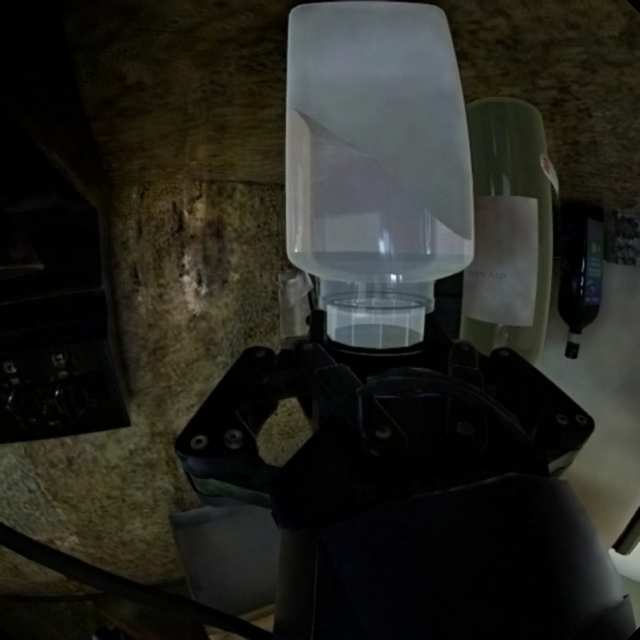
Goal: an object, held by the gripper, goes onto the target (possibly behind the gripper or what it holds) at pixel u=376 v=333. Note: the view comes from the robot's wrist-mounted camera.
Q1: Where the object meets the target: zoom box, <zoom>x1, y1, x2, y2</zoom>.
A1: <zoom>310, 260, 510, 460</zoom>
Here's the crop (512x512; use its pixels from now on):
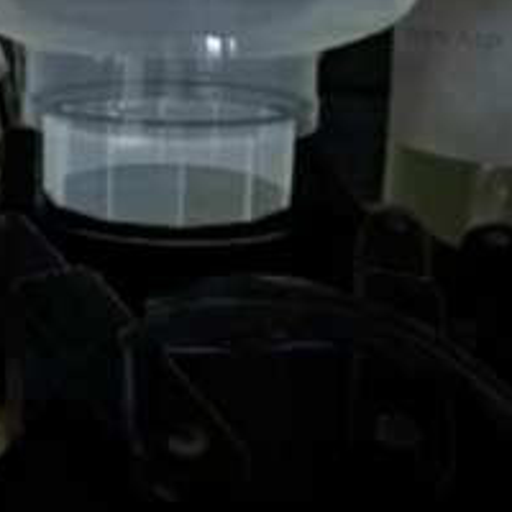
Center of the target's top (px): (169, 189)
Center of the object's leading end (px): (172, 210)
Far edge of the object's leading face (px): (172, 186)
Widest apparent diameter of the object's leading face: 278 px
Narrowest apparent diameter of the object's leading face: 59 px
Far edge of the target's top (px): (170, 161)
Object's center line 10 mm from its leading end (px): (170, 259)
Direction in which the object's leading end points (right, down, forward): [0.00, -0.99, -0.14]
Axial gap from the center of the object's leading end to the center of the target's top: 0.004 m
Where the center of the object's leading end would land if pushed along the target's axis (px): (172, 188)

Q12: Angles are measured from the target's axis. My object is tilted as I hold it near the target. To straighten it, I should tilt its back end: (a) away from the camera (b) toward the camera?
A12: a

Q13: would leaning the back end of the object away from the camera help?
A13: yes

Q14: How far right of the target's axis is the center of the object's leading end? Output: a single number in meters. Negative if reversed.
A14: 0.001

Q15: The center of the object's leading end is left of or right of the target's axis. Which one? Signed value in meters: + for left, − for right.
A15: -0.001
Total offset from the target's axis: 0.001 m
